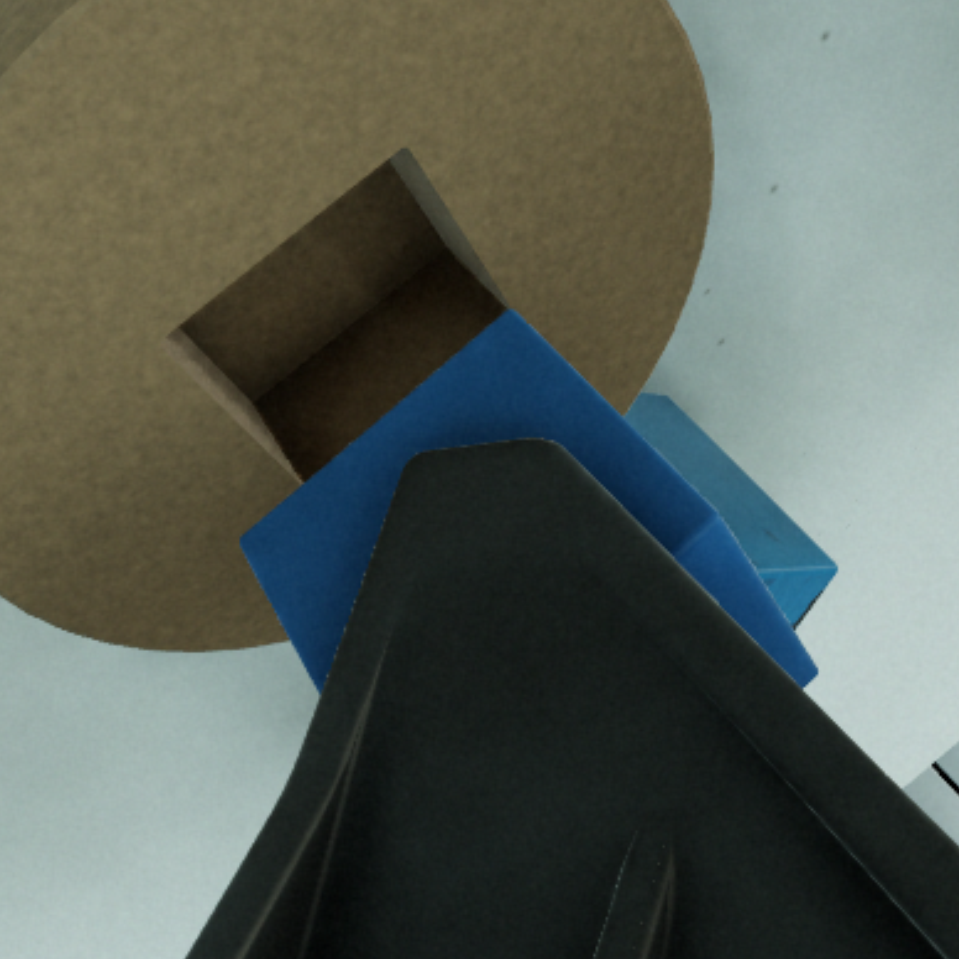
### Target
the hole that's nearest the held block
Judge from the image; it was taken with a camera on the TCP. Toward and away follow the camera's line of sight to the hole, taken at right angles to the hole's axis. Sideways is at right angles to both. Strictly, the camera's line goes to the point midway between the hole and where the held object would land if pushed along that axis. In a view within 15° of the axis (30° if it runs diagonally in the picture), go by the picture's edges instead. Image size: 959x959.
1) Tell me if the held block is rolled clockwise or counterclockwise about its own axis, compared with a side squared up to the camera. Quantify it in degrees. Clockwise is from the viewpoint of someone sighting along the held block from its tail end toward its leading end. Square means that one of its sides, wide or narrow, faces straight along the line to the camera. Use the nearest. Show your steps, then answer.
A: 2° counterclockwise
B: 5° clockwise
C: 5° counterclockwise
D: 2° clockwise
Across its leading end, its midline runs from (329, 613) to (581, 400)
Square to the camera, that would run from (322, 607) to (585, 408)
So it's rolled about 5° counterclockwise
Final answer: C
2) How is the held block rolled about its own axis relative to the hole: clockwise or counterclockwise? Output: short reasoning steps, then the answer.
Across its leading end, its midline runs from (329, 613) to (581, 400)
Matched to the hole, that would run from (325, 610) to (583, 404)
So it's rolled about 2° counterclockwise
Final answer: Counterclockwise
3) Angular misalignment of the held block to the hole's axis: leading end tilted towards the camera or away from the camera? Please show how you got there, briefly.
Leading end at (454, 508)
10 mm back along its center line: (509, 580)
If it were straight, that would be at (512, 584)
The difference has a component of 5.3 px towards the camera
At about 6.36 px/mm, that's 5.3 / 6.36 = 0.8 mm
Its tail end leans asin(0.8 / 10) = 5° that way, so its leading end points away from the camera
Final answer: Away
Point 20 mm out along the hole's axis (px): (446, 451)
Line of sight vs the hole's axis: 44°
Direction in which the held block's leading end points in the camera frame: [-0.41, -0.47, 0.78]
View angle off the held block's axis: 49°
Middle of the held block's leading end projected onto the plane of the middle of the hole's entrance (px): (329, 343)
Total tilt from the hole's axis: 5°
